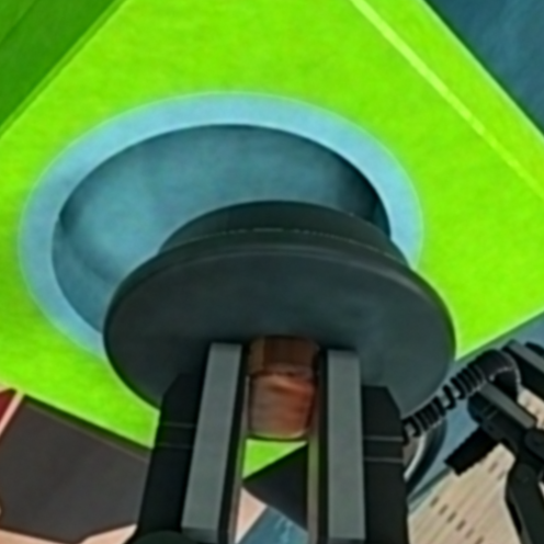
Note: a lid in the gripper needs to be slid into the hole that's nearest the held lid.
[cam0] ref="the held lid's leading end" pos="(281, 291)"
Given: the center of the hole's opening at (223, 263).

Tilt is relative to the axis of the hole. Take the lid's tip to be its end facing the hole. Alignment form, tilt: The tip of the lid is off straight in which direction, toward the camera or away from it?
The tip is off straight by 3.8° toward the camera.
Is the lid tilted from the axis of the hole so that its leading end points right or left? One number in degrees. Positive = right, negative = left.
8.1
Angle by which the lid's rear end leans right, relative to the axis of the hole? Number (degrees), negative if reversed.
-8.1
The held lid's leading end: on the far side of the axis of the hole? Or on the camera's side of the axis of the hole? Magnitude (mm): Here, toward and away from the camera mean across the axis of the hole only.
Far side, 4 mm
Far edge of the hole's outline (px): (237, 364)
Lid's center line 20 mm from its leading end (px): (276, 382)
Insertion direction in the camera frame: [-0.07, -0.80, 0.59]
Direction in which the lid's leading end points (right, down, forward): [0.06, -0.85, 0.53]
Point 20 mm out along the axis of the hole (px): (229, 347)
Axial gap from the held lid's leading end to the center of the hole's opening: 5 mm
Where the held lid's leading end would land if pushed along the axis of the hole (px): (278, 271)
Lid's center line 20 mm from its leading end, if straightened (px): (291, 377)
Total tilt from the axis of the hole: 8.9°
